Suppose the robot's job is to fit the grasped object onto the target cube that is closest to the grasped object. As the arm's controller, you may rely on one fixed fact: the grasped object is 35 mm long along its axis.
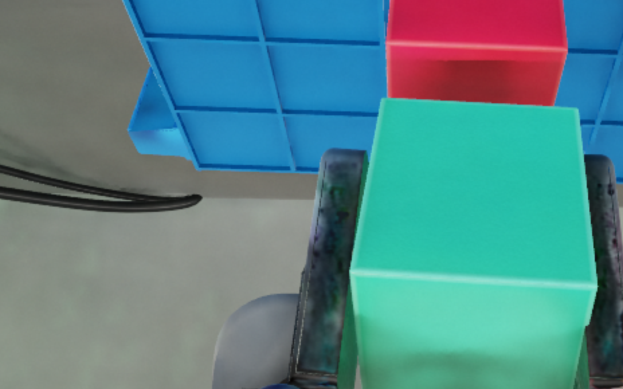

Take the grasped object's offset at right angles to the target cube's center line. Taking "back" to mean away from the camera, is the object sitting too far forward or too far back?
too far forward
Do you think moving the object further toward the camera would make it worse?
Yes
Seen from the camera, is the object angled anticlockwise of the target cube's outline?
Yes
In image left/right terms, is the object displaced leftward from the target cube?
No
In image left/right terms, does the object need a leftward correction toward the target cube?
Yes
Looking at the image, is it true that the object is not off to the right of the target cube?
No
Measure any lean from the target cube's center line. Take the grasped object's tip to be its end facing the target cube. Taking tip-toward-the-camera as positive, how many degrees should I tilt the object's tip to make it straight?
11 degrees
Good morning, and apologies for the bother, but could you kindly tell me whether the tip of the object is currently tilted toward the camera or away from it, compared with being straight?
Away
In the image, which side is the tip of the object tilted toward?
Right
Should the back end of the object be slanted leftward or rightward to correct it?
It should be slanted rightward.
